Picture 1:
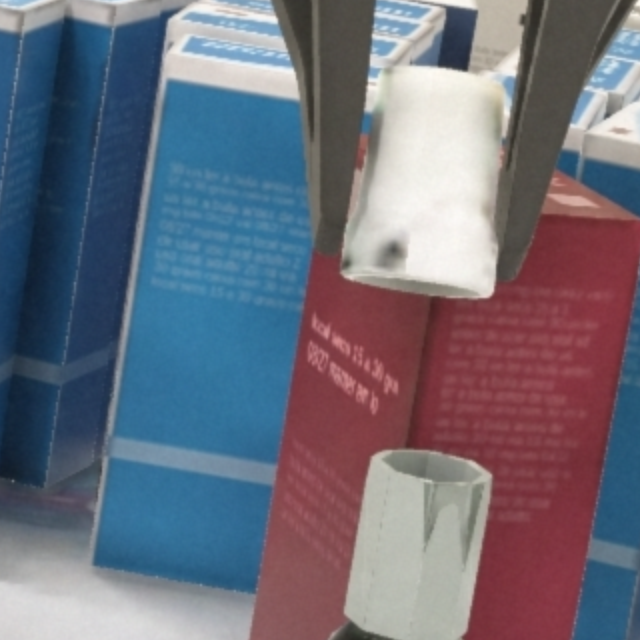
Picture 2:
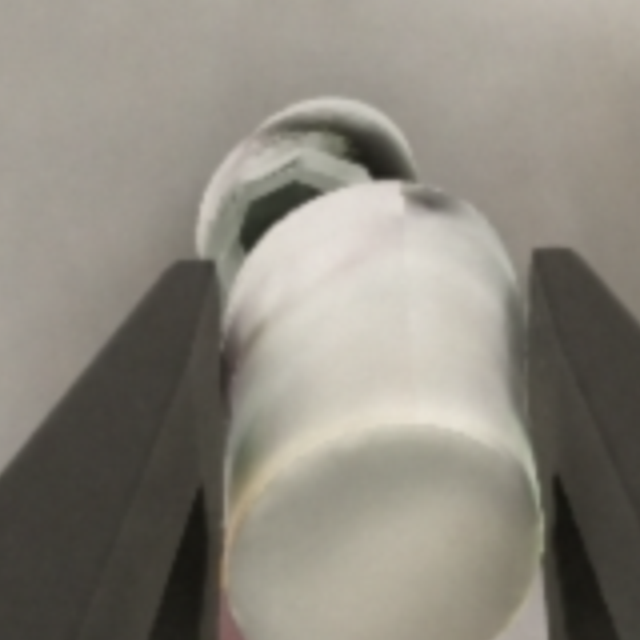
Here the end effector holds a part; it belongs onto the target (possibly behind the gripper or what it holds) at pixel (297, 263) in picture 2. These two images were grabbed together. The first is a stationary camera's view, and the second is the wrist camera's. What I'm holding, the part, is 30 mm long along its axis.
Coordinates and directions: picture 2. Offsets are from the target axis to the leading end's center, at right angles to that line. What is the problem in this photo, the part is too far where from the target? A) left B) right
B
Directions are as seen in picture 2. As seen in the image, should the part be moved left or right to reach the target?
Left
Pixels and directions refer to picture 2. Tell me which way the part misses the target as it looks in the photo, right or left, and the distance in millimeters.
Right, 6.5 millimeters
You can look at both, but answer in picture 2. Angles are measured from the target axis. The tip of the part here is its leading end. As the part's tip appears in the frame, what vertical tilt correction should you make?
Tip tilted down
